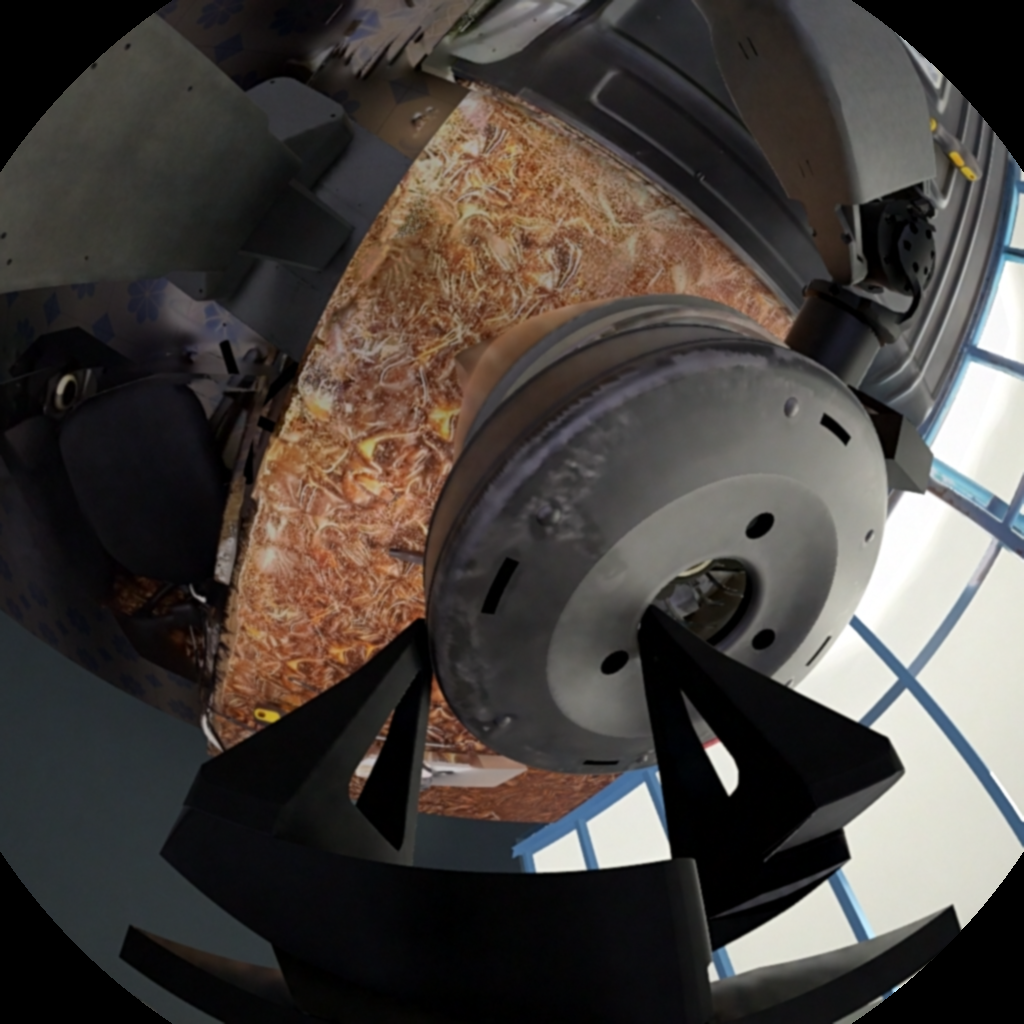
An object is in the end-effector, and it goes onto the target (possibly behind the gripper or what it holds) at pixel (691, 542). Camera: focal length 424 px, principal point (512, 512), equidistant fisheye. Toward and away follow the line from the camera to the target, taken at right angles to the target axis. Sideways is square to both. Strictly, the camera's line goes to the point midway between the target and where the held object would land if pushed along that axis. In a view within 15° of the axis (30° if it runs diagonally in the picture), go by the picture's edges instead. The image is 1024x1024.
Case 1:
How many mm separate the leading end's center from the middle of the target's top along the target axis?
1.8 mm
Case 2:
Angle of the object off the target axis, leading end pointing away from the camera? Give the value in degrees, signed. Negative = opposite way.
+1.2
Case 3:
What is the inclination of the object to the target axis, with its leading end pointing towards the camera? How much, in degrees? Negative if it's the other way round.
-1.2
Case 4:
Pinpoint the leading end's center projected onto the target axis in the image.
(694, 545)
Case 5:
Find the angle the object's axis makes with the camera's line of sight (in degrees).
45.1
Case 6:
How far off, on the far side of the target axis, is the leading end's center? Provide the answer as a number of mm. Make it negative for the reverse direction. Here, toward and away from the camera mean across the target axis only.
+1.9
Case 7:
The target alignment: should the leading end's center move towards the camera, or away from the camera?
Towards
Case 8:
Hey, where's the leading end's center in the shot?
(668, 573)
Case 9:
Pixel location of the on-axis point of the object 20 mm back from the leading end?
(696, 611)
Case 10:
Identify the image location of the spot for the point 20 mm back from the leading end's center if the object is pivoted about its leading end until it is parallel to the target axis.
(697, 612)
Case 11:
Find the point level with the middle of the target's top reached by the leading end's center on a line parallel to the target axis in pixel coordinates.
(666, 570)
